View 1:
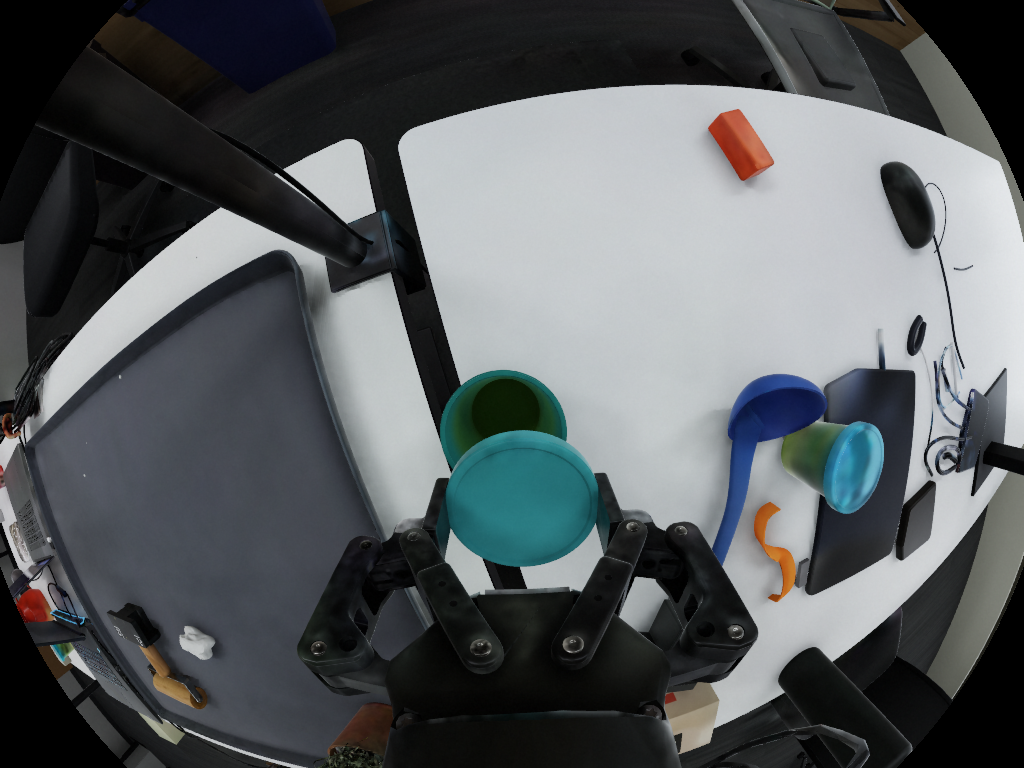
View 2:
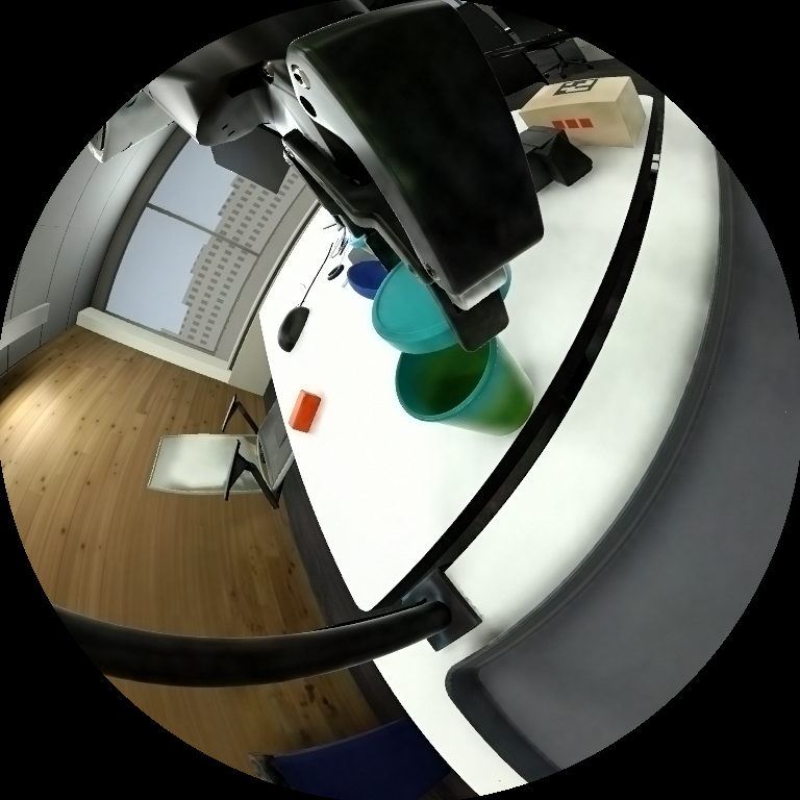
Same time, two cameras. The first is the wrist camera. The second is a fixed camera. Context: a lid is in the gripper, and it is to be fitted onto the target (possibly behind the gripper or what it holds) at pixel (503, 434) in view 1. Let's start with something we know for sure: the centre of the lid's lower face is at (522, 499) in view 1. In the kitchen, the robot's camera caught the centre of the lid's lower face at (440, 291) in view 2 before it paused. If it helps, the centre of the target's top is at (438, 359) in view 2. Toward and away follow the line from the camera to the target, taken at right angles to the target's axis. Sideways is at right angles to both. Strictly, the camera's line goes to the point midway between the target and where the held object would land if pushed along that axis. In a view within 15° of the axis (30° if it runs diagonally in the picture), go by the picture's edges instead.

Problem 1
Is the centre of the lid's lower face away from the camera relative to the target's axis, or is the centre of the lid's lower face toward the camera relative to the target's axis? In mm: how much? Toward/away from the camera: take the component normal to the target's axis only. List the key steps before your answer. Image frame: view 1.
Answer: View 1: leading end at (522, 499), target at (503, 434)
View 2: leading end at (440, 291), target at (438, 359)
Let g be the gap along the axis, d the offset away from view 1's camera, and s the offset to the right in view 1
s ≈ 9.7 mm
In view 1 it looks 30.0 mm out along the axis: 0.22 g + 0.97 d - 0.11 s = 30.0
In view 2 it looks 16.4 mm out along the axis: 0.73 g - 0.18 d + 0.66 s = 16.4
Solving: g = 20.4 mm, d = 27.4 mm
Answer: Away, 27.4 mm
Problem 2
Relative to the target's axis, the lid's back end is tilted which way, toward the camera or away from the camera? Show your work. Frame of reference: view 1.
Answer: Leading end at (522, 499)
10 mm back along its center line: (522, 510)
If it were straight, that would be at (522, 507)
The difference has a component of 3.4 px away from the camera
At about 1.98 px/mm, that's 3.4 / 1.98 = 1.7 mm
Its back end leans asin(1.7 / 10) = 10° that way, so its leading end points toward the camera
Answer: Away
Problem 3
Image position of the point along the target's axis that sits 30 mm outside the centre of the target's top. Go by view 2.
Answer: (397, 334)
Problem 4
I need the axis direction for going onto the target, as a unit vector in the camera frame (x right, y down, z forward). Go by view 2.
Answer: [0.71, 0.29, 0.64]
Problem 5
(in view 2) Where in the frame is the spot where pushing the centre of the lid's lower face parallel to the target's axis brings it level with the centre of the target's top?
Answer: (464, 312)
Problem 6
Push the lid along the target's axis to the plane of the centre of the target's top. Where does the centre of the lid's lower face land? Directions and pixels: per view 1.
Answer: (521, 484)
